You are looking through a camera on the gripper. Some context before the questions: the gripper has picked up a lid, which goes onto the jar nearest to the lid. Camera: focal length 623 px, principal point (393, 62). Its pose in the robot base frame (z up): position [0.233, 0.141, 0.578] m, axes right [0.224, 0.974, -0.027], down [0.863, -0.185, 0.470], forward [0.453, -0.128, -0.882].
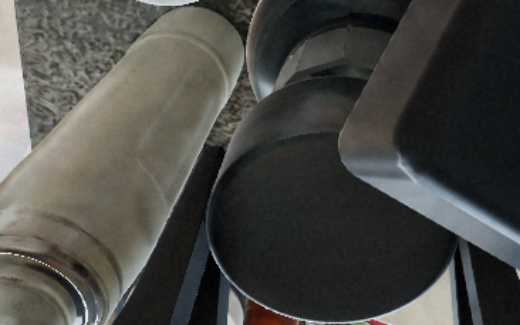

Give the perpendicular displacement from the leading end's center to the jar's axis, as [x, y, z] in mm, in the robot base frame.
[-0.9, 2.6, 0.0]

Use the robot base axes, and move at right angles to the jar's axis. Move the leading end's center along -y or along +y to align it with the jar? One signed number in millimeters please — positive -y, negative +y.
-2.6

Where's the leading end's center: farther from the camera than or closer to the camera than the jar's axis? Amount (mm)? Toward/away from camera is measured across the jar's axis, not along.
1.8 mm farther

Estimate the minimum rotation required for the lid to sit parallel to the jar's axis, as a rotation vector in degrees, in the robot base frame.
[3, 0, 0]

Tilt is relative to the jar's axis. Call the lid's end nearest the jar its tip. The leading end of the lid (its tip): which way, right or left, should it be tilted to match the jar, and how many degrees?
Right, 3.3°

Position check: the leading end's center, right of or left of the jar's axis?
left

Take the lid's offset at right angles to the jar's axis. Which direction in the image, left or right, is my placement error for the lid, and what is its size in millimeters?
Left, 2.0 mm

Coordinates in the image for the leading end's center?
(339, 170)

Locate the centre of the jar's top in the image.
(353, 141)

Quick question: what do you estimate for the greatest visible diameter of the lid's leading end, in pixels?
221

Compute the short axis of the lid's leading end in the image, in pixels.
179

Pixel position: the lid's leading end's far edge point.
(327, 252)

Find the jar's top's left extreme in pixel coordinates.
(261, 127)

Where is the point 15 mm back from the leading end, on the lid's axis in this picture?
(336, 219)

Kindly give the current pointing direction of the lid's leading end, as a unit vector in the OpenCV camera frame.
[-0.03, -0.46, 0.89]

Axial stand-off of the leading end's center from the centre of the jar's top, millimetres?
8.7 mm

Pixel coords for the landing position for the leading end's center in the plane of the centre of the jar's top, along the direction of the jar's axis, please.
(343, 146)

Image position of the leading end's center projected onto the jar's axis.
(350, 165)
